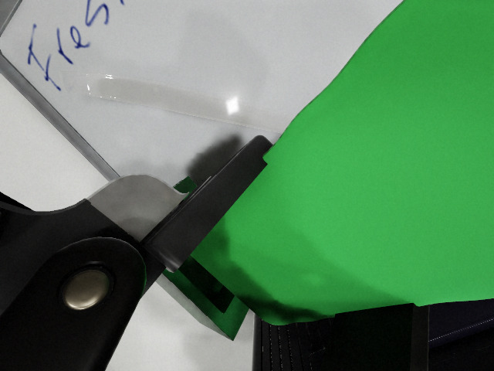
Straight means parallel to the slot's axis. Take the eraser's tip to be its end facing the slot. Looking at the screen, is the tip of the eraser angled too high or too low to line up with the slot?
Too low
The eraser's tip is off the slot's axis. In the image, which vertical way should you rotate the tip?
Up
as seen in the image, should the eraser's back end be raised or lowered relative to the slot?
it should be lowered.
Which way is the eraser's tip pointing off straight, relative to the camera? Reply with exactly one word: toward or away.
away
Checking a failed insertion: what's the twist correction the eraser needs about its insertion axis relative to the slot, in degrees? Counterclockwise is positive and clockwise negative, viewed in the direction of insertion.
1.5°
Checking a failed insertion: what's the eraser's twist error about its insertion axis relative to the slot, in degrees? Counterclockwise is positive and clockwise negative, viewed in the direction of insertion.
-1.5°
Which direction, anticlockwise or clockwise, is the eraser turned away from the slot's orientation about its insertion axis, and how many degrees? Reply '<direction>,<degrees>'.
clockwise,1.5
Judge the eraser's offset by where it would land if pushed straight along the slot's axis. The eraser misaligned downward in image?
Yes
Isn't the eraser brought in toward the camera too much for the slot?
No
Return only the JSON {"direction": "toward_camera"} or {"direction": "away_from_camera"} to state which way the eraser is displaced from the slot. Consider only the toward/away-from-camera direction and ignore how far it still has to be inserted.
{"direction": "away_from_camera"}
